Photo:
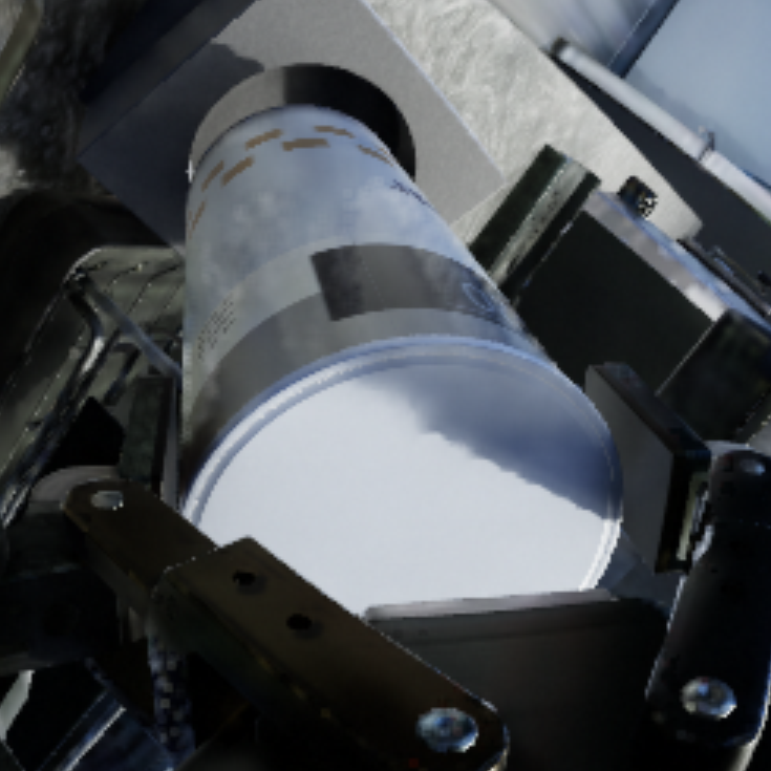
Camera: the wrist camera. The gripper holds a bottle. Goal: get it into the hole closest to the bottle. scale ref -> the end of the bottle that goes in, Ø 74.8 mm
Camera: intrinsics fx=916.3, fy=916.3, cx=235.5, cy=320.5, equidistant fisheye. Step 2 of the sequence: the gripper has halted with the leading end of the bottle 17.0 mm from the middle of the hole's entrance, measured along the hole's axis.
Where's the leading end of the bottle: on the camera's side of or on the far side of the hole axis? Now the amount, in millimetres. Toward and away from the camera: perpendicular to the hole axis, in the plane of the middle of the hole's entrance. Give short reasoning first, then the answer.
Leading end at [296, 213], hole at [303, 172]
Gap along the axis ≈ 17.0 mm
Pushed straight in, it lands at [291, 191]
Its miss has a component of 15.2 px away from the camera
Scale that way ≈ 2.56 px/mm
Offset = 15.2 / 2.56 = 5.9 mm
Final answer: 5.9 mm to the far side
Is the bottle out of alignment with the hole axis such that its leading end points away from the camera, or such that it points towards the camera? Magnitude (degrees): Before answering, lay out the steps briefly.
Leading end at [296, 213]
50 mm back along its center line: [315, 267]
If it were straight, that would be at [315, 293]
The difference has a component of 23.8 px towards the camera
At about 2.95 px/mm, that's 23.8 / 2.95 = 8.1 mm
Its tail end leans asin(8.1 / 50) = 9° that way, so its leading end points away from the camera
Final answer: 9° away
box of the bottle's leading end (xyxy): [185, 104, 405, 314]
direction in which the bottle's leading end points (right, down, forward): [-0.04, -0.41, 0.91]
